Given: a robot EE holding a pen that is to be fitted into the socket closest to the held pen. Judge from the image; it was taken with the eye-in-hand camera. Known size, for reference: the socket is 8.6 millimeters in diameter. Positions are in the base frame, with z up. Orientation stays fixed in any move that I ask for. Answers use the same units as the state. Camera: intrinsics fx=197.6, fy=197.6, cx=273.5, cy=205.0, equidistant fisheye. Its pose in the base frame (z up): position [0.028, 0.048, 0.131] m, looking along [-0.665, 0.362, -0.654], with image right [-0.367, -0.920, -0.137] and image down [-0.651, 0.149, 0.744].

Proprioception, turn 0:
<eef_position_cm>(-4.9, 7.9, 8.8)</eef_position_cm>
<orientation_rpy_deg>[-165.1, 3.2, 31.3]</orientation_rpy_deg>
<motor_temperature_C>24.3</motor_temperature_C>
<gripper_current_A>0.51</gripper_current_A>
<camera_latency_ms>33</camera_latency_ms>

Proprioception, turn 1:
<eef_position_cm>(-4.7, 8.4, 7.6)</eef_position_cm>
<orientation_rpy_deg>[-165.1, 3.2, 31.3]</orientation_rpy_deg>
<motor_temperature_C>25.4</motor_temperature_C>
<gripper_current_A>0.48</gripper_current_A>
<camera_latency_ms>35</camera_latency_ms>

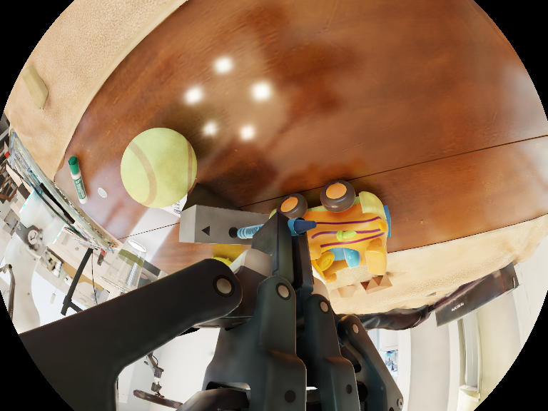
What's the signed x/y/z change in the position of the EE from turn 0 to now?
(0.2, 0.5, -1.2)
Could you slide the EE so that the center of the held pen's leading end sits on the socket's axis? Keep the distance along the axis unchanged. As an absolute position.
(-4.3, 8.6, 7.8)
